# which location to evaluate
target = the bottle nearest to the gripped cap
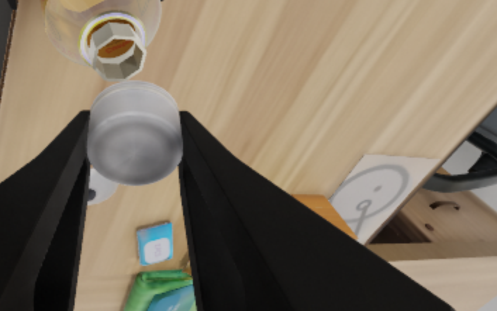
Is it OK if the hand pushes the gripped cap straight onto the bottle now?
No. Swing the gripped cap's back end 11 degrees right and 6 degrees away from the camera, pivoting on its leading end. Shift the gripped cap 2.1 mm right. Then guide it straight on.
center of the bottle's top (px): (119, 59)
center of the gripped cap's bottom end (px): (134, 118)
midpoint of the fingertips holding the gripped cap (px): (134, 125)
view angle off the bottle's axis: 34 degrees
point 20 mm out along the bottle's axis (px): (129, 87)
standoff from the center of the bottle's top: 37.3 mm
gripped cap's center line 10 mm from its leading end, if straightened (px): (141, 139)
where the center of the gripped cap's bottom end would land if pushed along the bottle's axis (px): (114, 59)
